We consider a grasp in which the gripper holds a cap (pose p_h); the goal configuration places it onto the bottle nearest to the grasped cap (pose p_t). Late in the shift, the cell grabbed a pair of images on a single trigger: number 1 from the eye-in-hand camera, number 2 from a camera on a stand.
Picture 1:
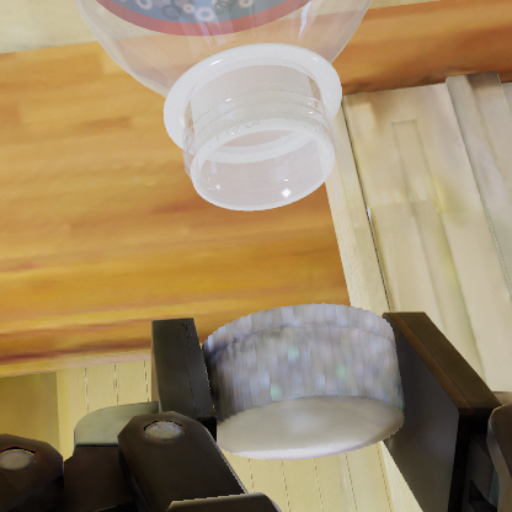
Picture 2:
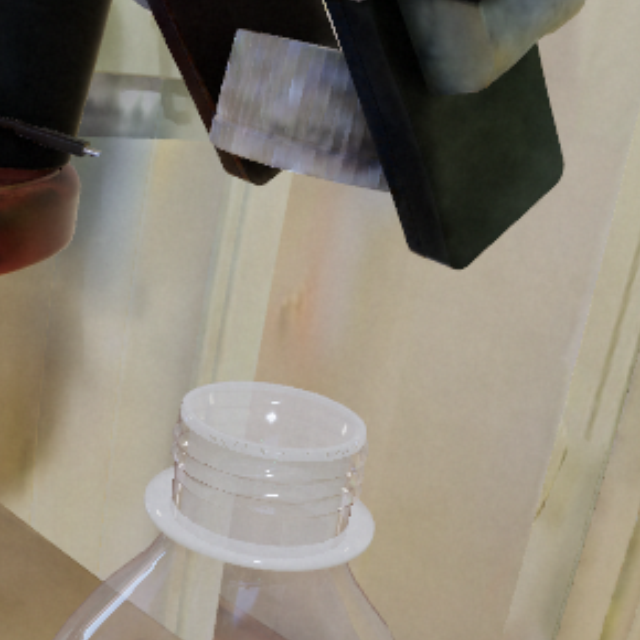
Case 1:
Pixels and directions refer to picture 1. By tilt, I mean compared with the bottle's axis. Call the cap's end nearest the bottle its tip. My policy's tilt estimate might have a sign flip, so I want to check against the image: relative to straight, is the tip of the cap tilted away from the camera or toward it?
The tip is tilted toward the camera.

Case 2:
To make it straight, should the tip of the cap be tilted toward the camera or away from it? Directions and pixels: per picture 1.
The tip should be tilted 2° away from the camera.

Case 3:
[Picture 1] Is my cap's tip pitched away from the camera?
No.

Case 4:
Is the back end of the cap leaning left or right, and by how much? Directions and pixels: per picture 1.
Left, 2°

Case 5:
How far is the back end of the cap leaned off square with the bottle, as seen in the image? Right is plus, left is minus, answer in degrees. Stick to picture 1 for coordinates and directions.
-2°

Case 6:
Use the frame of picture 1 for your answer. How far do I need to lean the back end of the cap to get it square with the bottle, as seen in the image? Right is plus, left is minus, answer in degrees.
2°

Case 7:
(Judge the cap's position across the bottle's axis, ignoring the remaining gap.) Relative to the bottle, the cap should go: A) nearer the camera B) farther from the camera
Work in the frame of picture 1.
A

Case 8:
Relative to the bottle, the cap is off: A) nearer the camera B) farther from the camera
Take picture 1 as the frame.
B

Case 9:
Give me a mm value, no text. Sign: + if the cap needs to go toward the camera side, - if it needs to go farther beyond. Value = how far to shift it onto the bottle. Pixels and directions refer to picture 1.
1.6
